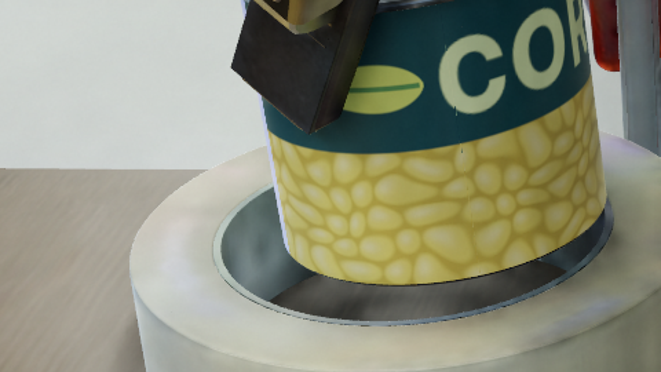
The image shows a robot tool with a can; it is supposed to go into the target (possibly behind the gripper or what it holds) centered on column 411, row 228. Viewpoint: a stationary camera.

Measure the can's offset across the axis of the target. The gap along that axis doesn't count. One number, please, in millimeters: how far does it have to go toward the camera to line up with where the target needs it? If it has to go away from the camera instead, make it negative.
-4.3 mm
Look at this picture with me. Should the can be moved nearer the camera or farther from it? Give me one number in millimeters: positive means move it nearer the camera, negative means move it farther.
-4.3 mm
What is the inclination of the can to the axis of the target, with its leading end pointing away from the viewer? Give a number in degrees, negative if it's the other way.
-2.5
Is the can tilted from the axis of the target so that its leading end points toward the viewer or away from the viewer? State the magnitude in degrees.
2.5° toward
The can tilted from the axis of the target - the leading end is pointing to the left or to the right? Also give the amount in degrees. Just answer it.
3.1° right
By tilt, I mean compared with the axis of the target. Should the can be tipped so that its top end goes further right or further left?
right
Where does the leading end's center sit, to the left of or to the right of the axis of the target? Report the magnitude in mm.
6.7 mm right
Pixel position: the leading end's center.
(444, 216)
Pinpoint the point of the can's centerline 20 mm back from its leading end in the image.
(429, 121)
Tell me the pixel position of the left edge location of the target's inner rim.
(219, 246)
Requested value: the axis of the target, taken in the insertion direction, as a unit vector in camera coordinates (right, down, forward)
[0.12, 0.89, 0.44]
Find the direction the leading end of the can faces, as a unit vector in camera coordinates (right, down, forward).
[0.17, 0.90, 0.39]
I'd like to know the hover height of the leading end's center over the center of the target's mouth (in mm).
4.1
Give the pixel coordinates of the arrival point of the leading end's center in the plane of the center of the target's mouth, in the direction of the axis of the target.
(445, 234)
